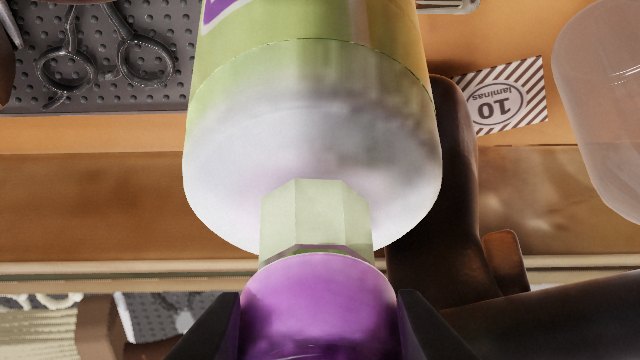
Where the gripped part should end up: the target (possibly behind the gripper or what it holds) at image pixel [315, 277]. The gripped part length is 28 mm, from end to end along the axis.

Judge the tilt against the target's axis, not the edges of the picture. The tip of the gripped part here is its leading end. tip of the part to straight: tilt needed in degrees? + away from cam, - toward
-7°

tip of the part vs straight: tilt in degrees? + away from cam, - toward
+7°

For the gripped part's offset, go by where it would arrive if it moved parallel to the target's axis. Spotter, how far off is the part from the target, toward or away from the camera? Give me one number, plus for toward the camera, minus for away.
+1.6 mm
